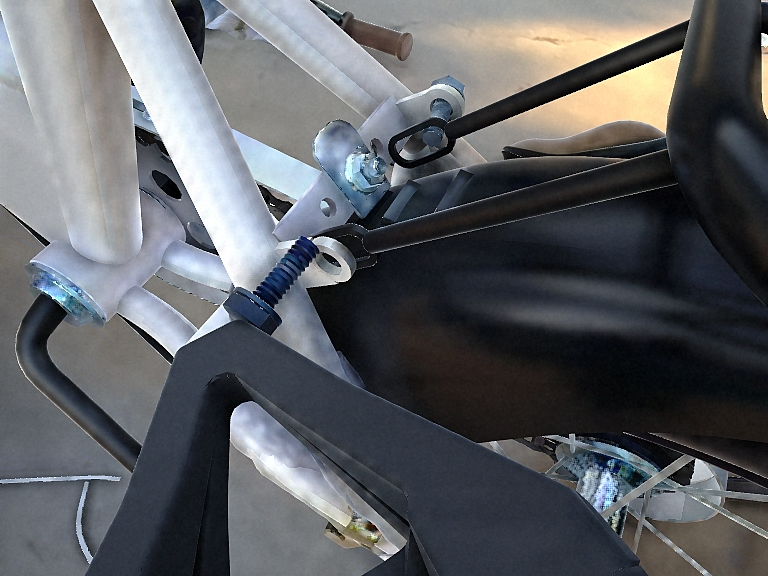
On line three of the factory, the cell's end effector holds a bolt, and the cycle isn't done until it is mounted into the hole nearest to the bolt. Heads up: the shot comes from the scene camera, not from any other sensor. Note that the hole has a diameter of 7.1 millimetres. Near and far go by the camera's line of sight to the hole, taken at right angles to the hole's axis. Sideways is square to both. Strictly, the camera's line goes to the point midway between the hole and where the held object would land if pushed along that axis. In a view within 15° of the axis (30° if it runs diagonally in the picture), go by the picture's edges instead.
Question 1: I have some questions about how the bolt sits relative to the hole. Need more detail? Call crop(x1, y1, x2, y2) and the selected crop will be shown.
crop(180, 130, 380, 330)
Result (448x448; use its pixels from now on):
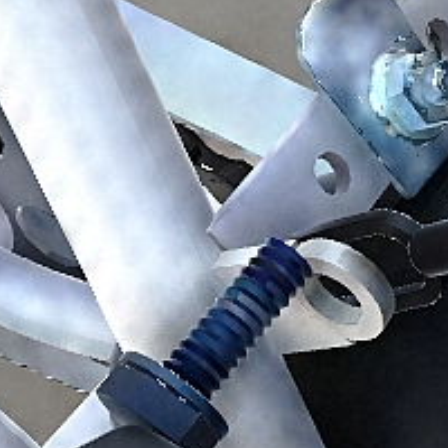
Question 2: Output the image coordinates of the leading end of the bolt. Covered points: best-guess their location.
(289, 257)
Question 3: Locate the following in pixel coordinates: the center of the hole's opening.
(331, 300)
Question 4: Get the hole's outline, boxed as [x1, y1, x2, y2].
[301, 273, 362, 325]
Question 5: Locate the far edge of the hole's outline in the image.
(320, 314)
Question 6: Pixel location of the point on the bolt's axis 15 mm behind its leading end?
(192, 375)
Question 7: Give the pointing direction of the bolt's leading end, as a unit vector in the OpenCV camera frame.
[0.55, -0.76, 0.35]
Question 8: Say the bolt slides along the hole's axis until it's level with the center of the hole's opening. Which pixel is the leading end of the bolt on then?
(303, 240)
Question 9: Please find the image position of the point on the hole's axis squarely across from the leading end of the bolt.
(319, 317)
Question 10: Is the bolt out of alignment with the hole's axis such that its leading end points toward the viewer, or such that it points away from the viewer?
Toward
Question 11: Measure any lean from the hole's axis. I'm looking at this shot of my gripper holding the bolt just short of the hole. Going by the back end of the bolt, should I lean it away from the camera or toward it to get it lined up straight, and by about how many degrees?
Toward the camera, 14°
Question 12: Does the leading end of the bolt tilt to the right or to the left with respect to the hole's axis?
Right
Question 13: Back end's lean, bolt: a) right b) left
b
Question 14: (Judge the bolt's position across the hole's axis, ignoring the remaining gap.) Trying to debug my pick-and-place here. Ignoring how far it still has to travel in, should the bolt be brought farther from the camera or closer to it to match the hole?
Farther
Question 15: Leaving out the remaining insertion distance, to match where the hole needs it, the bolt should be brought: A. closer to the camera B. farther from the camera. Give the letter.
B
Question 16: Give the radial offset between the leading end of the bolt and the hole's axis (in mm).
8
